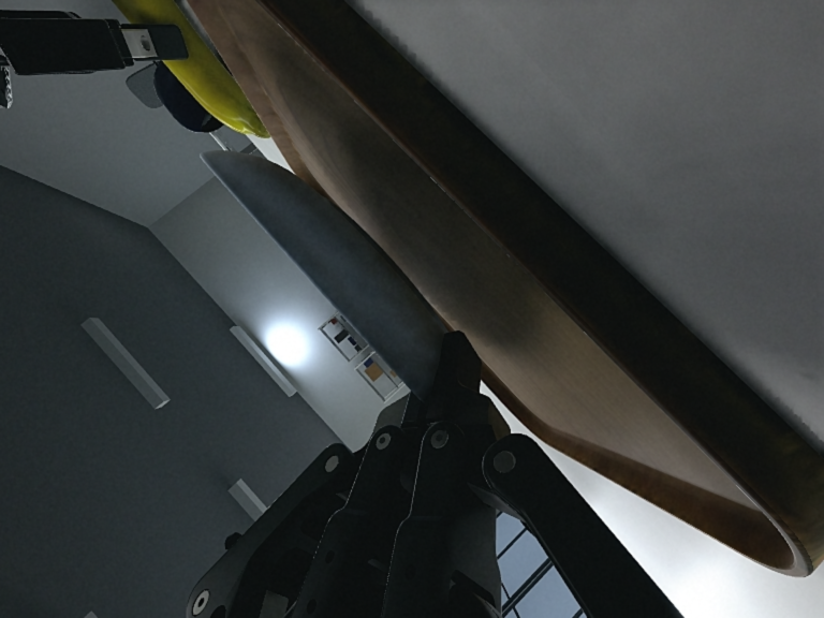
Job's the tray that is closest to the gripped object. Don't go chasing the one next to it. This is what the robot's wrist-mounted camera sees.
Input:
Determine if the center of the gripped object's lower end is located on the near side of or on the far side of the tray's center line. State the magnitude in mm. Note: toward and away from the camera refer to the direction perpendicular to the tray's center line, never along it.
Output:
Hard to tell from this view: probably between 2 mm to the near side and 12 mm to the far side. I'd look again from closer, or from another side.

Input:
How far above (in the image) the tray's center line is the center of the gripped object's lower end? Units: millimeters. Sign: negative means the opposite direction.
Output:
0

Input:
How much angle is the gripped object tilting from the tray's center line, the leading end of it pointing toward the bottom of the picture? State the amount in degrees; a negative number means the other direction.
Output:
-1

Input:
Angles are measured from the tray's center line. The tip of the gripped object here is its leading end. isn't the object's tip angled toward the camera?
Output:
no

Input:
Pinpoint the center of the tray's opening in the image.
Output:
(404, 263)

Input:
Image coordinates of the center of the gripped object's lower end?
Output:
(385, 280)

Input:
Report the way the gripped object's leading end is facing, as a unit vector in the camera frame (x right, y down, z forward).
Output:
[0.73, -0.67, 0.14]

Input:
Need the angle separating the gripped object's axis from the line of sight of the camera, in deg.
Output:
82°

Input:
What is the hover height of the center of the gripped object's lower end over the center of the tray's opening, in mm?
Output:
14 mm

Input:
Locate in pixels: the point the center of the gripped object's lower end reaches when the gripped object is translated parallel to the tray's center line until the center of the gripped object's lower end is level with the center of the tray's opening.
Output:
(403, 264)
